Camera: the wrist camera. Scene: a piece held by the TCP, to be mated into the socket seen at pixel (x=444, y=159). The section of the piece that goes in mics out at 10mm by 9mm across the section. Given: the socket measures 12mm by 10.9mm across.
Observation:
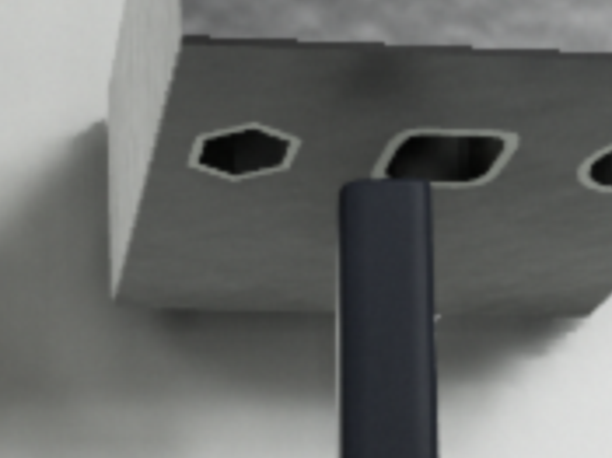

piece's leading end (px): x=382, y=191
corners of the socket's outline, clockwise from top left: x=405, y=133, x=512, y=137, x=479, y=183, x=378, y=180
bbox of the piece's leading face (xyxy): [332, 174, 434, 207]
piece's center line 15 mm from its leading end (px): x=385, y=333
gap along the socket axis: 8 mm
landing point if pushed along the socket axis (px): x=380, y=122

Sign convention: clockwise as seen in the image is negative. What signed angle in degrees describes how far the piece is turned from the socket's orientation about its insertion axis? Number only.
9.3

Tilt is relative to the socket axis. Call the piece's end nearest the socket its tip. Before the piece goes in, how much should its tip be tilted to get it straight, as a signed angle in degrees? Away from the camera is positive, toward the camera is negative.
+4.8°

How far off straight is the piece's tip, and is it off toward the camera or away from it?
4.8°, toward the camera

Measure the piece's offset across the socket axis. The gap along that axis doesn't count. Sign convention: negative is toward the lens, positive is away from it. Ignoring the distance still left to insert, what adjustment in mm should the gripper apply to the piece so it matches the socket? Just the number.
10

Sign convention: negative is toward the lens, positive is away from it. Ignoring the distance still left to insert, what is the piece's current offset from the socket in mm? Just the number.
-10

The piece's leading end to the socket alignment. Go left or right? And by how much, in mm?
7 mm right

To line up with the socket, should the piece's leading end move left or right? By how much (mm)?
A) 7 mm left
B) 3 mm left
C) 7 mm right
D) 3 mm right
C
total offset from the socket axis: 12 mm
